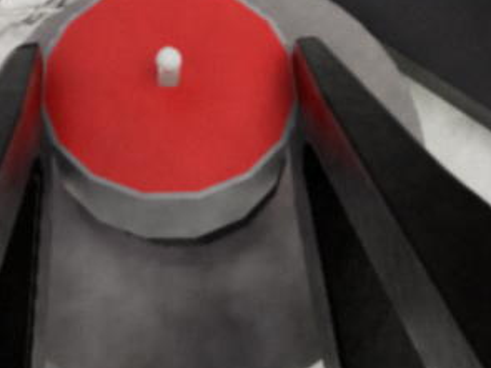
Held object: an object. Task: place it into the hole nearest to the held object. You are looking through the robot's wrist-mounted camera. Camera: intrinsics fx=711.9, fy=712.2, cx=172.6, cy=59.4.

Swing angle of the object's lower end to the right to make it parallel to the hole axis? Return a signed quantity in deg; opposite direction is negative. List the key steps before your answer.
Lower end at (169, 125)
20 mm back along its center line: (168, 53)
If it were straight, that would be at (149, 61)
The difference has a component of 20.6 px to the right
At about 7.22 px/mm, that's 20.6 / 7.22 = 2.9 mm
Its rear end leans asin(2.9 / 20) = 8° that way, so its lower end points to the left
Answer: 8

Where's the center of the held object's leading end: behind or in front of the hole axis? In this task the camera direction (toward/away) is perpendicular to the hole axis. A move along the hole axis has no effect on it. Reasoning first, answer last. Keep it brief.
Lower end at (169, 125), hole at (183, 145)
Gap along the axis ≈ 22.0 mm
Pushed straight in, it lands at (185, 177)
Its miss has a component of 31.5 px toward the viewer
Scale that way ≈ 4.83 px/mm
Offset = 31.5 / 4.83 = 6.5 mm
Answer: In front

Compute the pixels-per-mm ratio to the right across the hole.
5.2

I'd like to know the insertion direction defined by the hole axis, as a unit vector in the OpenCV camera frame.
[0.14, 0.52, 0.84]

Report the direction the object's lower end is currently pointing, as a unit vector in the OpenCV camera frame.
[0.00, 0.57, 0.82]
